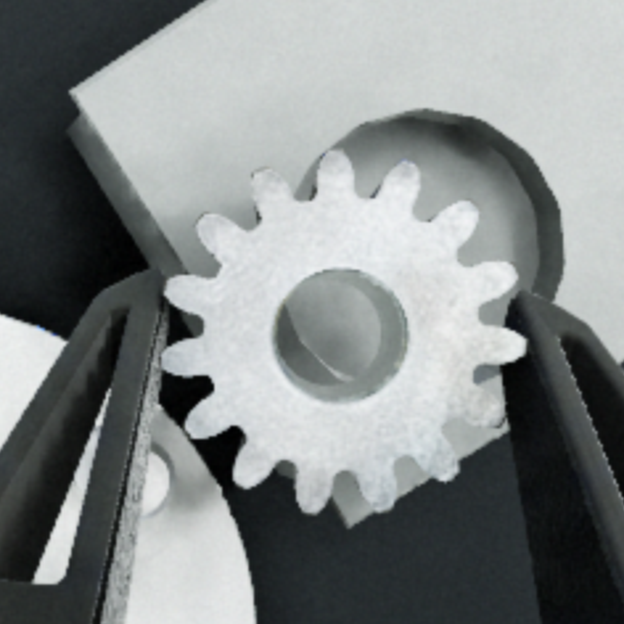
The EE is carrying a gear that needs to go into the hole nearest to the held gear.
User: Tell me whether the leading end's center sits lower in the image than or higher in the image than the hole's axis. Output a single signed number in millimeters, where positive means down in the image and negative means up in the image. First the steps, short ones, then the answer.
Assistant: Leading end at (327, 333), hole at (421, 258)
Gap along the axis ≈ 16.8 mm
Pushed straight in, it lands at (313, 320)
Its miss has a component of 61.6 px down in the image
Scale that way ≈ 6.33 px/mm
Offset = 61.6 / 6.33 = 9.7 mm
Final answer: 9.7
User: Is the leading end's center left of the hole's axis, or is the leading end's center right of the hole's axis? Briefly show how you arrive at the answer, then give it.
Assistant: Leading end at (327, 333), hole at (421, 258)
Gap along the axis ≈ 16.8 mm
Pushed straight in, it lands at (313, 320)
Its miss has a component of 106.3 px left
Scale that way ≈ 6.29 px/mm
Offset = 106.3 / 6.29 = 16.9 mm
Final answer: left
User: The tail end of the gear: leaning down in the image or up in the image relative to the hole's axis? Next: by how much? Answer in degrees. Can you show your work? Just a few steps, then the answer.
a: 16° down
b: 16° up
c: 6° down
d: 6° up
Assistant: Leading end at (327, 333)
20 mm back along its center line: (337, 335)
If it were straight, that would be at (350, 352)
The difference has a component of 17.7 px up in the image
At about 8.27 px/mm, that's 17.7 / 8.27 = 2.1 mm
Its tail end leans asin(2.1 / 20) = 6° that way, so its leading end points down in the image
Final answer: d
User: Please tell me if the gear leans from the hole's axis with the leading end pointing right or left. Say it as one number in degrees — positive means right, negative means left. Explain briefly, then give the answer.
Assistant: Leading end at (327, 333)
20 mm back along its center line: (337, 335)
If it were straight, that would be at (350, 352)
The difference has a component of 13.1 px left
At about 8.3 px/mm, that's 13.1 / 8.3 = 1.6 mm
Its tail end leans asin(1.6 / 20) = 5° that way, so its leading end points right
Final answer: 5
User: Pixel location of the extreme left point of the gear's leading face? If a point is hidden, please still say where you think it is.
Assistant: (178, 333)
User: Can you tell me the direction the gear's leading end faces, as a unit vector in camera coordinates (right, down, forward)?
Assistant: [0.06, -0.07, 1.00]
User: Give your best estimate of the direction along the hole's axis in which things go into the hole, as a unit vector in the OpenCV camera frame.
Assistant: [-0.02, -0.17, 0.98]
